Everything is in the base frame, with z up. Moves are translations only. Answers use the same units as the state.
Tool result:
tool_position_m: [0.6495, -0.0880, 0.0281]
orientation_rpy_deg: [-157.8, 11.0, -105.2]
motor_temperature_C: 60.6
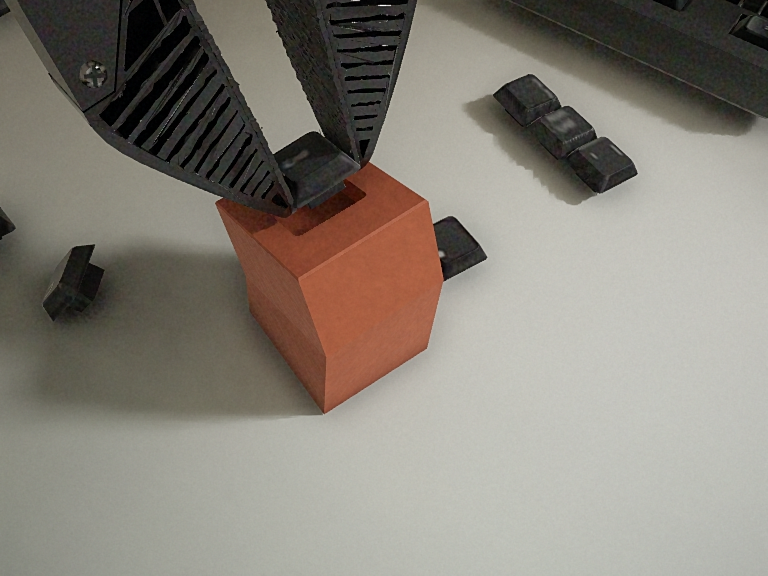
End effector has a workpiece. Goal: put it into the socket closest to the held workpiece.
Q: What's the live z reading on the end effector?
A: 0.0281
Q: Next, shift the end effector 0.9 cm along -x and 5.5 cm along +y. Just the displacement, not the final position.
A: [-0.0090, 0.0550, 0.0000]
